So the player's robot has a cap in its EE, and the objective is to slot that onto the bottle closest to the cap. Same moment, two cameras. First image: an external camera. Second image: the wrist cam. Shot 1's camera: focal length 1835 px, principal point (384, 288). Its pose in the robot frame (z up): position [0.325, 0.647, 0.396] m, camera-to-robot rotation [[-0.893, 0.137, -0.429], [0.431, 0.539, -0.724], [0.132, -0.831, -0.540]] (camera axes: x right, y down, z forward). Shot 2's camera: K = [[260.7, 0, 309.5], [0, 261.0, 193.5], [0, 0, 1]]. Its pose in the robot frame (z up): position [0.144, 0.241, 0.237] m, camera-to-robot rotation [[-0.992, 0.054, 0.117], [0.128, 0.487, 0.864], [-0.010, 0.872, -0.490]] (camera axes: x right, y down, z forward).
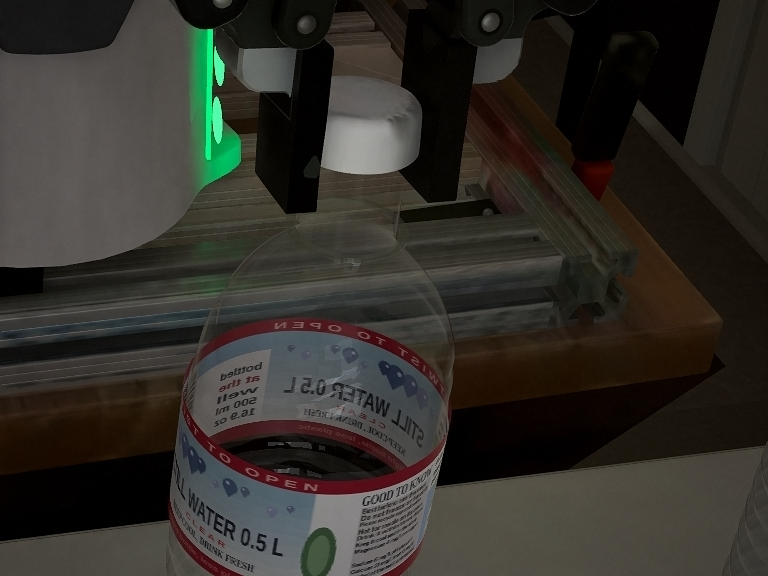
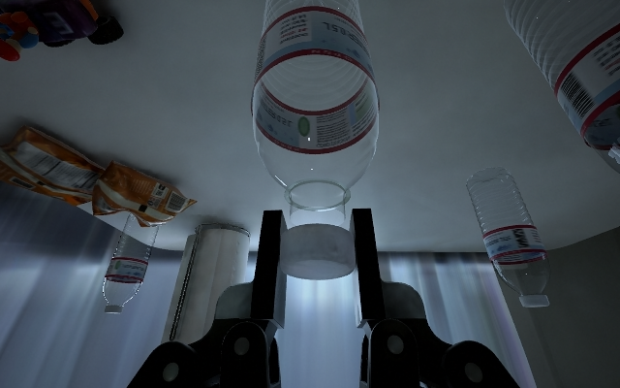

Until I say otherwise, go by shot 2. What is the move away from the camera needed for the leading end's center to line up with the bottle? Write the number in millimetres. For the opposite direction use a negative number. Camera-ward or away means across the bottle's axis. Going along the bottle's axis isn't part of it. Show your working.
Shot 2: leading end at (317, 240), bottle at (317, 219)
Shot 1: leading end at (354, 146), bottle at (352, 188)
Let g be the gap along the axis, d the offset away from shot 2's camera, and s the offset to the right in shot 2
s ≈ -0.1 mm
In shot 2 it looks 7.8 mm out along the axis: 0.91 g + 0.4 d = 7.8
In shot 1 it looks 9.0 mm out along the axis: 0.87 g - 0.46 d + 0.19 s = 9.0
Solving: g = 9.4 mm, d = -1.9 mm
Answer: 1.9
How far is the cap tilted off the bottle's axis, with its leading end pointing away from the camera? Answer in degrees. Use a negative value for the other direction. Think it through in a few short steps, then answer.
If it were straight, the cap would be seen about 71° from end-on
It's seen about 67° from end-on
Its back end leans 71 - 67 = 4° toward the camera, so its leading end points away from the camera
Answer: 4
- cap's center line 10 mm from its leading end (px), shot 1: (359, 105)
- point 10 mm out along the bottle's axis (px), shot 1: (358, 148)
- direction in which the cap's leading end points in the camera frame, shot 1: [-0.10, 0.87, 0.49]
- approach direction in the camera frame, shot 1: [-0.13, 0.83, 0.54]
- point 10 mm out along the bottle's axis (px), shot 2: (317, 243)
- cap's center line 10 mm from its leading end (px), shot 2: (317, 266)
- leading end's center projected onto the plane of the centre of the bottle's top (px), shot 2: (317, 217)
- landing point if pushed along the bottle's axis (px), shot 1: (349, 183)
